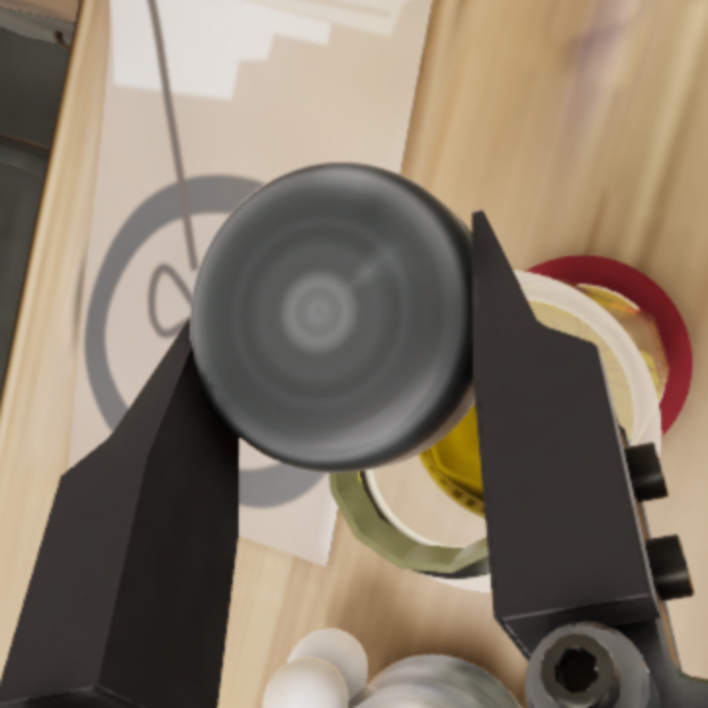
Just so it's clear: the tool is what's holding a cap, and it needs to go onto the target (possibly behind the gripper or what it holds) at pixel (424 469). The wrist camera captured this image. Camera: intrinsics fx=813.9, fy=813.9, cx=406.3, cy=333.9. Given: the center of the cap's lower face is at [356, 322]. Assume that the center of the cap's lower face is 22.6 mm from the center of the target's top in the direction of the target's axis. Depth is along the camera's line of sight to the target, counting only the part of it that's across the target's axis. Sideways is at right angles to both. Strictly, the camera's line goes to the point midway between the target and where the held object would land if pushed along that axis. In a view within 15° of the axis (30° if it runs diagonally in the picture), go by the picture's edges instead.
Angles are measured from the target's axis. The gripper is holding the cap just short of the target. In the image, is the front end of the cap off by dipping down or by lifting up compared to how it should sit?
down
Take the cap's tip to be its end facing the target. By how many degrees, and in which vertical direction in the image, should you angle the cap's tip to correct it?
6° up
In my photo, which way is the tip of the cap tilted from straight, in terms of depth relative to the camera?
Away from the camera
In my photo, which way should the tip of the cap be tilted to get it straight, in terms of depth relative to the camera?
Toward the camera
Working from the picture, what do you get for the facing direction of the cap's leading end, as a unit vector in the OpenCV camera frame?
[0.29, 0.08, 0.95]
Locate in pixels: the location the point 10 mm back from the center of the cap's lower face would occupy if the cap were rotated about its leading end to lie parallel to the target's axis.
[326, 324]
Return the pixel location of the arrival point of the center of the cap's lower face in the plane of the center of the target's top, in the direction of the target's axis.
[407, 318]
